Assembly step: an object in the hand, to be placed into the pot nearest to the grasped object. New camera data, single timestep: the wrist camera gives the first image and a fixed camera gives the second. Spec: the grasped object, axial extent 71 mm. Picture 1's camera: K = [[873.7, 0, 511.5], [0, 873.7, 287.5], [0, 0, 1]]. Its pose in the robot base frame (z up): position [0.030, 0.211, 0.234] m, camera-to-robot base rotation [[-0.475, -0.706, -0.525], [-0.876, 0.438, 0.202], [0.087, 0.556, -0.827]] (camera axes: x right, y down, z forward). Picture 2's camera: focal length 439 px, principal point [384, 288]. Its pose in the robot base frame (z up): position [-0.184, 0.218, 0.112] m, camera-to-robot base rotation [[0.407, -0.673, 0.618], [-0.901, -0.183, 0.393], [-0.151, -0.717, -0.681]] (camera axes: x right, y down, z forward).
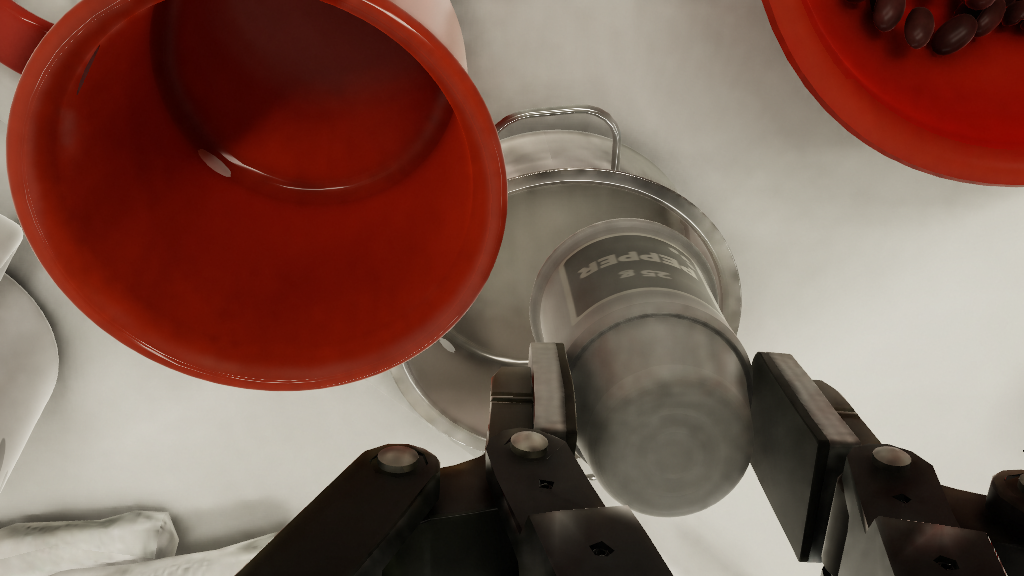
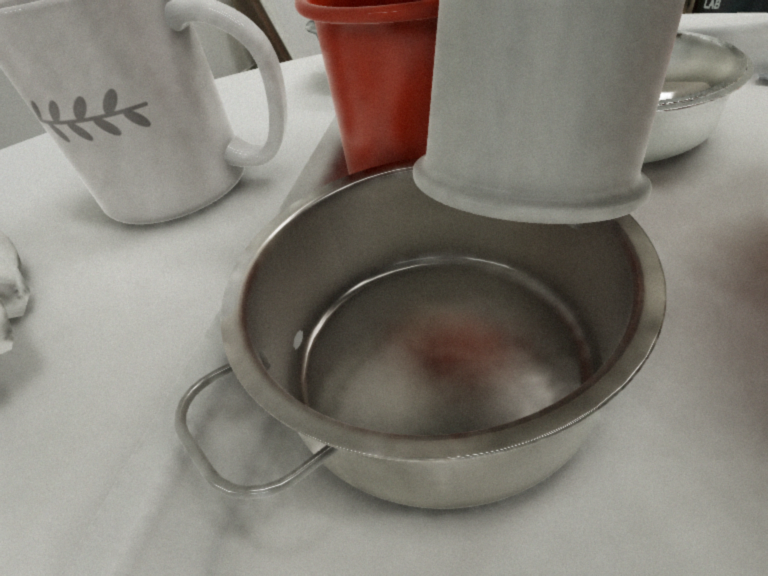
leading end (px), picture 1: [622, 307]
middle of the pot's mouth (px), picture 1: [564, 331]
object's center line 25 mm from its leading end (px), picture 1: [636, 347]
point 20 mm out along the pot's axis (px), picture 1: [574, 378]
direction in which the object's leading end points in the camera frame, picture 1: [-0.01, -0.34, 0.94]
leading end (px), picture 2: [523, 182]
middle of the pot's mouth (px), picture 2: [426, 256]
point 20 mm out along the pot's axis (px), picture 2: [418, 182]
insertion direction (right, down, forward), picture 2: [0.15, 0.72, 0.68]
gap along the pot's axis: 16 mm
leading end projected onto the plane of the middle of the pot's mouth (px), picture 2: [519, 241]
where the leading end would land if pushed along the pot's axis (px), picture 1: [611, 272]

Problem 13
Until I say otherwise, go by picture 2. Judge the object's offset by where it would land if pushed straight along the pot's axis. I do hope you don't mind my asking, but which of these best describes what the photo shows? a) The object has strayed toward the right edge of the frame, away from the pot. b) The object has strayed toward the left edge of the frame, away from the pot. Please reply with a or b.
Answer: a

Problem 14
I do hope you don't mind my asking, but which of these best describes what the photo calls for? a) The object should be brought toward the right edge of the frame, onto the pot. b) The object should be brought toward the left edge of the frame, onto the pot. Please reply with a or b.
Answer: b

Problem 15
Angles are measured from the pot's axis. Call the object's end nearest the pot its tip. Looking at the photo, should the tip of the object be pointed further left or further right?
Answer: It should be pointed further right.

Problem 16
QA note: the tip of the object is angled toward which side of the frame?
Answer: Left

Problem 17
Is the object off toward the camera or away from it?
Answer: away

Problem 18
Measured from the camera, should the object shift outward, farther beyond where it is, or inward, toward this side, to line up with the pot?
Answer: Inward

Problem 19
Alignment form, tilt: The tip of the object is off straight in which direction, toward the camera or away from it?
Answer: The tip is off straight by 13° toward the camera.

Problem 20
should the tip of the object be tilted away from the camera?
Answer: yes

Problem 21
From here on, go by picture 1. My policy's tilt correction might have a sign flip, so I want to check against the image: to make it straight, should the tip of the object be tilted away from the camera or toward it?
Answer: The tip should be tilted toward the camera.

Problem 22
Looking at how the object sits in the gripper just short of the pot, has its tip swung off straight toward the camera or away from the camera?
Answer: Its tip has swung 15° away from the camera.
